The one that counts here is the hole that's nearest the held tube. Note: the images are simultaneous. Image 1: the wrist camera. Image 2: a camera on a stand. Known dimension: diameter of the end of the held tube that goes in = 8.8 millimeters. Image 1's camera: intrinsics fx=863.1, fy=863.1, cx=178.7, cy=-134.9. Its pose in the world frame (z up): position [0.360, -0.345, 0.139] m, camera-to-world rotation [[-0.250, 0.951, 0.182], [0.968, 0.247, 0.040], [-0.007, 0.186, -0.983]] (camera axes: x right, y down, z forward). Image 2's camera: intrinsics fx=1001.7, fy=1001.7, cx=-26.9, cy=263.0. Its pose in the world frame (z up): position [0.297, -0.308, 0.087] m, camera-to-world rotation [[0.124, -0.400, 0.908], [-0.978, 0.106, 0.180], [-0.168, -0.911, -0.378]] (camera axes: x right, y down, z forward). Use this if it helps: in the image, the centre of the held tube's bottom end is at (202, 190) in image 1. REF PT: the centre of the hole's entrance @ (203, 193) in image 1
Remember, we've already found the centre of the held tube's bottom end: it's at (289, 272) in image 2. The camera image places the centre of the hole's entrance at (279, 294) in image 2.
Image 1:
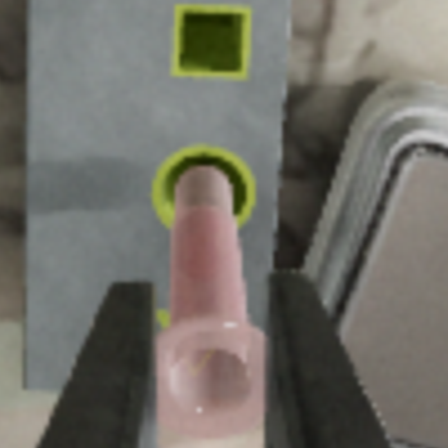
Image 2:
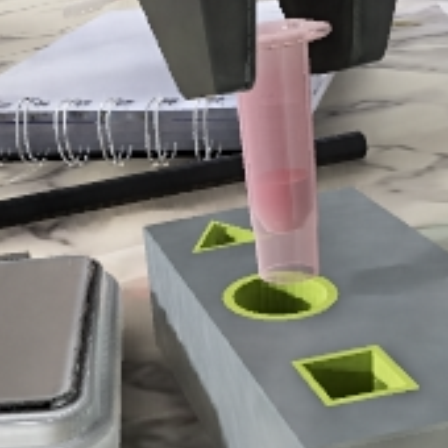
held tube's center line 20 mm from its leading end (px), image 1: (206, 294)
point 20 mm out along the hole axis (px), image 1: (207, 283)
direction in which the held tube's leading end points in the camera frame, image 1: [0.00, -0.25, 0.97]
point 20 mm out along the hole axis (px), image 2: (271, 158)
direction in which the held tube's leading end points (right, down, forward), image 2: [0.18, 0.93, 0.31]
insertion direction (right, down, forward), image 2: [0.17, 0.91, 0.38]
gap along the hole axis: 4.6 mm
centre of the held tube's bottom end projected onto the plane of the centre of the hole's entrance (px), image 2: (291, 303)
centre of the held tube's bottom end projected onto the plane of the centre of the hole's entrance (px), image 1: (202, 172)
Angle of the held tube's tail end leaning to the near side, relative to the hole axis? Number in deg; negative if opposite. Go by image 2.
-3.6
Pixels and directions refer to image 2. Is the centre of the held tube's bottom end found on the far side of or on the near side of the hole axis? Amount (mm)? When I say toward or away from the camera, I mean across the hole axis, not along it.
near side, 3.0 mm
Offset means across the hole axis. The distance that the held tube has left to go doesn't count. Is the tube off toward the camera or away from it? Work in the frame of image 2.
toward
